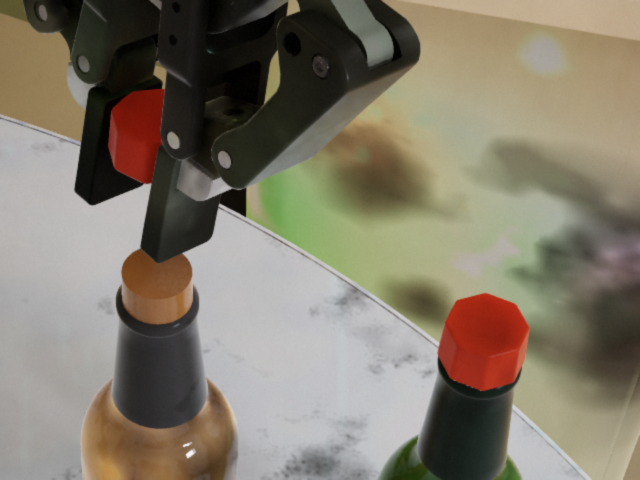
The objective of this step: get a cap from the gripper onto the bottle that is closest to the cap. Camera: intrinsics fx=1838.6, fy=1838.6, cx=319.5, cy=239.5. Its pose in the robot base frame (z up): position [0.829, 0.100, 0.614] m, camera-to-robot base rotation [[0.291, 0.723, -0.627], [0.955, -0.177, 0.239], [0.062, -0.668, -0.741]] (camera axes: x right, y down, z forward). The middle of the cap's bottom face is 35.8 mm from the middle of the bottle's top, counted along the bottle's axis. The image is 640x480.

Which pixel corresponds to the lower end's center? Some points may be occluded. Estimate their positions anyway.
[153, 153]

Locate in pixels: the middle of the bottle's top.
[156, 271]

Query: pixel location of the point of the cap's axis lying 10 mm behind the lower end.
[155, 126]

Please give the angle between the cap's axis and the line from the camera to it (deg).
47.7°

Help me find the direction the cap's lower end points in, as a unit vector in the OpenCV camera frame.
[-0.11, 0.71, 0.70]

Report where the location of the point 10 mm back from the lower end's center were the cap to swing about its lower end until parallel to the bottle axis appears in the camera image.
[153, 127]

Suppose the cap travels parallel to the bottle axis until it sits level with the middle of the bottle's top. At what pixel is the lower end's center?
[154, 241]

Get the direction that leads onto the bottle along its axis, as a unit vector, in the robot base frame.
[0.00, 0.00, -1.00]

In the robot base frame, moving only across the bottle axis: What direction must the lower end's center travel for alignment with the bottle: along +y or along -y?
-y

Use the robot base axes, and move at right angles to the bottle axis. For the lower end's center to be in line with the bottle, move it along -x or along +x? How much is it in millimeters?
+x, 11.3 mm

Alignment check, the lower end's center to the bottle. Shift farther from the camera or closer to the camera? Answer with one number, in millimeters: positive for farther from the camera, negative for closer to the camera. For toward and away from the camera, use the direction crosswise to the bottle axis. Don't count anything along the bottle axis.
-11.4

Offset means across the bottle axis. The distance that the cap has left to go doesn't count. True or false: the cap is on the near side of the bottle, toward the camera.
False

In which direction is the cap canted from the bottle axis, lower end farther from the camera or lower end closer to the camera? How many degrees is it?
Closer, 3.0°

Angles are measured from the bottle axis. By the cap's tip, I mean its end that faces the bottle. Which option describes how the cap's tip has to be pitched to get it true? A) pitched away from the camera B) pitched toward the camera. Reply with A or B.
A

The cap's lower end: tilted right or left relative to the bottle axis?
Left

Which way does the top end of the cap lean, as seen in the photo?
Right
